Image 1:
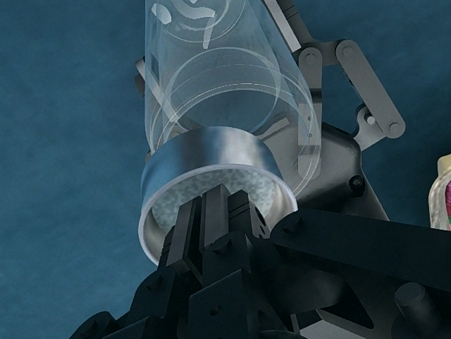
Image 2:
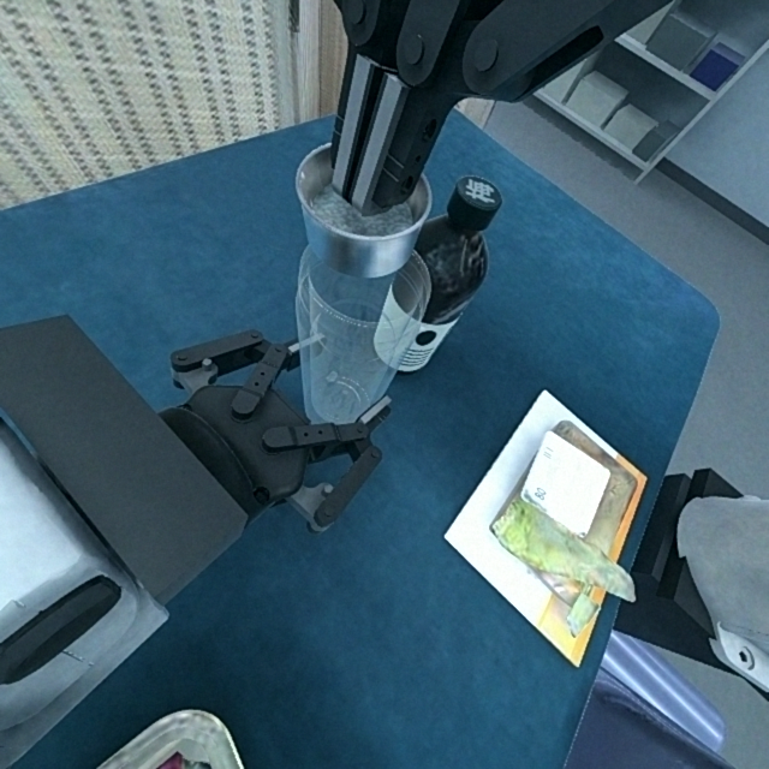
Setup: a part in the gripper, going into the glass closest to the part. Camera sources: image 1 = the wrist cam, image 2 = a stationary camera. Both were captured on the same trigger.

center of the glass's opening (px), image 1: (238,157)
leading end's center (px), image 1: (209,182)
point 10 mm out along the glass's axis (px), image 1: (242,173)
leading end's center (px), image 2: (361,233)
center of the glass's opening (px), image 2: (368,272)
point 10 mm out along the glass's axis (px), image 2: (372,255)
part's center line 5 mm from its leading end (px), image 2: (362,224)
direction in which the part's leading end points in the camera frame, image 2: [-0.15, 0.34, 0.93]
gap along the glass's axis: 11.3 mm
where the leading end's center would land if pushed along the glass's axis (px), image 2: (358,253)
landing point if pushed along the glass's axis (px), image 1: (207,163)
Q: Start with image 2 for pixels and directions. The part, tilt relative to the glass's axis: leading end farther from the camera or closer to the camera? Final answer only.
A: farther
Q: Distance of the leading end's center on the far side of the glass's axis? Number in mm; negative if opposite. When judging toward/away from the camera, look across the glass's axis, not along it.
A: 10.0
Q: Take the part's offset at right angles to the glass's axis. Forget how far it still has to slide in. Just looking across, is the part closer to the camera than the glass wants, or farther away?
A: farther away
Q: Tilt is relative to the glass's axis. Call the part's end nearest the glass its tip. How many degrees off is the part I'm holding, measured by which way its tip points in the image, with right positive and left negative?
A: 3°
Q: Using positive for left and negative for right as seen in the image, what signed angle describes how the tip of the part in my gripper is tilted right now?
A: -3°
